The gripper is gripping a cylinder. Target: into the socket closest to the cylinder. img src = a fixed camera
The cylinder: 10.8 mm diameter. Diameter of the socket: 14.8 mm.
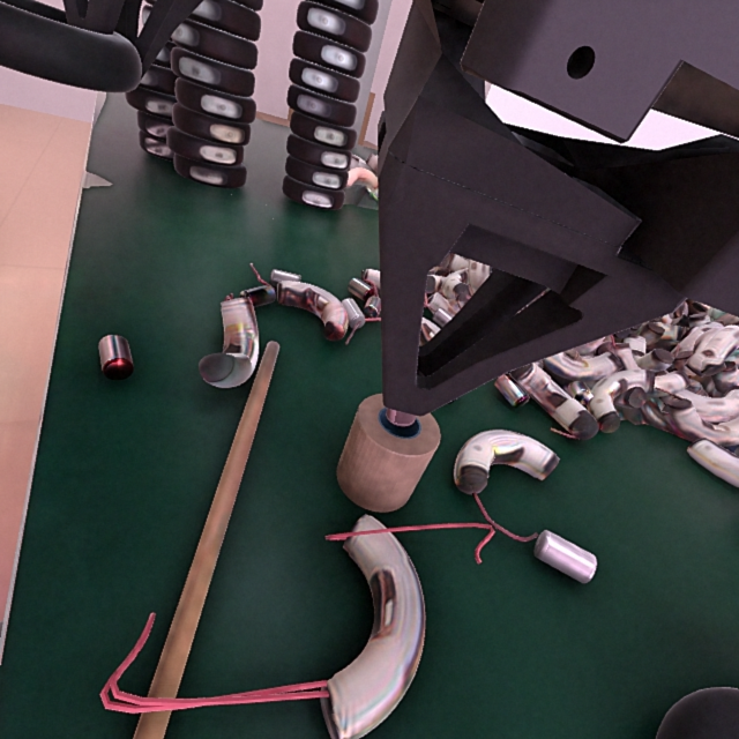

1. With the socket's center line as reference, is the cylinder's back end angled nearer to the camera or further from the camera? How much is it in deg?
nearer, 7°

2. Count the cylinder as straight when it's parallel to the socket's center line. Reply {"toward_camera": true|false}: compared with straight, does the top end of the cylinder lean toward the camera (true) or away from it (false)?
{"toward_camera": true}

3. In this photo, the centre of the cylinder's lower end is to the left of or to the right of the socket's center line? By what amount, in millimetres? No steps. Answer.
left, 0.5 mm

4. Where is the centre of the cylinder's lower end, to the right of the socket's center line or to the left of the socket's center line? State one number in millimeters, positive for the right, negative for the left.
-0.5

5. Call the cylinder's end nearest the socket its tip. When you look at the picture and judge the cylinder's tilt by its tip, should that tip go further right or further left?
The tip should go further left.
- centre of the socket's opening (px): (399, 421)
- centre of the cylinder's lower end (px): (400, 416)
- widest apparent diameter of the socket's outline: 41 px
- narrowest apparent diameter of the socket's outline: 26 px
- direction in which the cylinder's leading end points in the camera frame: [-0.10, 0.77, 0.63]
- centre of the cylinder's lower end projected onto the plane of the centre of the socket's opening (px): (398, 421)
